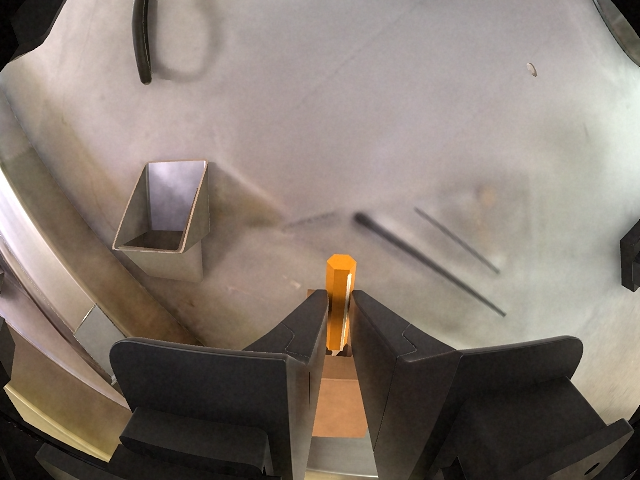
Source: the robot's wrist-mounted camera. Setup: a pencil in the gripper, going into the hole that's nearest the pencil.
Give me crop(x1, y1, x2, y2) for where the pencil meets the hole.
crop(260, 280, 390, 410)
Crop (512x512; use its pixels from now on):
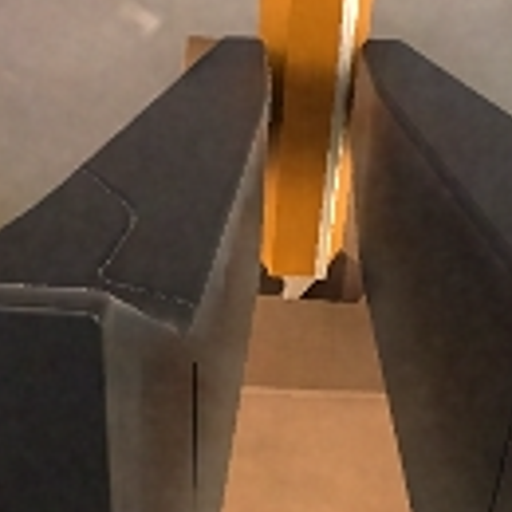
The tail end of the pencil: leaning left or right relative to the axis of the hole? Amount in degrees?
1 degree left
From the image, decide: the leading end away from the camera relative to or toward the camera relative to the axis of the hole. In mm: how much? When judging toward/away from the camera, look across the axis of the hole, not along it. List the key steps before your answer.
Leading end at [289, 300], hole at [326, 277]
Gap along the axis ≈ 2.1 mm
Pushed straight in, it lands at [287, 314]
Its miss has a component of 41.7 px toward the camera
Scale that way ≈ 5.07 px/mm
Offset = 41.7 / 5.07 = 8.2 mm
Answer: 8.2 mm toward
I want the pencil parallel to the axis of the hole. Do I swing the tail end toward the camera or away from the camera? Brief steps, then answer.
If it were straight, the pencil would be seen about 52° from end-on
It's seen about 37° from end-on
Its tail end leans 52 - 37 = 15° toward the camera, so its leading end points away from the camera
Answer: away
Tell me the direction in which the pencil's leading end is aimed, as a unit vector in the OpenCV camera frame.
[-0.02, 0.85, 0.52]
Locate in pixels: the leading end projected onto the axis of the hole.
[328, 263]
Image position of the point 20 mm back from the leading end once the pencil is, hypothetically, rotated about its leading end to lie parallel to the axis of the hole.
[307, 151]
